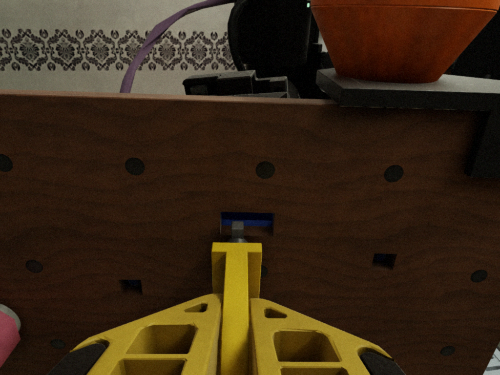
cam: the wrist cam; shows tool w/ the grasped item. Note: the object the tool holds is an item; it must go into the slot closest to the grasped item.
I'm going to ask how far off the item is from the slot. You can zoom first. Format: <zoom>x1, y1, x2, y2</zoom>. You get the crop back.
<zoom>150, 145, 380, 375</zoom>
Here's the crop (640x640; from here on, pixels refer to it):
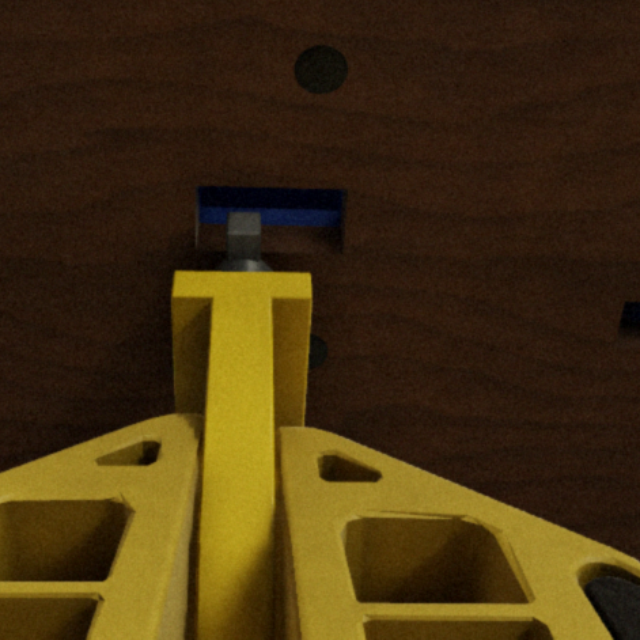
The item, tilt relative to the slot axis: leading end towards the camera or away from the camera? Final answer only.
towards
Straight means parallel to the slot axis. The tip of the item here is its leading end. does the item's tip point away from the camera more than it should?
no
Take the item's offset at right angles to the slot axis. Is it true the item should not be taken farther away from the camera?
Yes
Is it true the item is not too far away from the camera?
No
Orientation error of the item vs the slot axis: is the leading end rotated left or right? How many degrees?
1 deg left
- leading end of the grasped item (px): (243, 262)
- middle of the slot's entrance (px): (270, 220)
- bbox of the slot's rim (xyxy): [196, 186, 347, 252]
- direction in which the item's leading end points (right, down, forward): [-0.02, -0.54, 0.84]
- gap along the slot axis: 1.5 mm
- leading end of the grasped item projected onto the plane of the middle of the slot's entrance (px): (243, 255)
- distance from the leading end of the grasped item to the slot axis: 6.2 mm
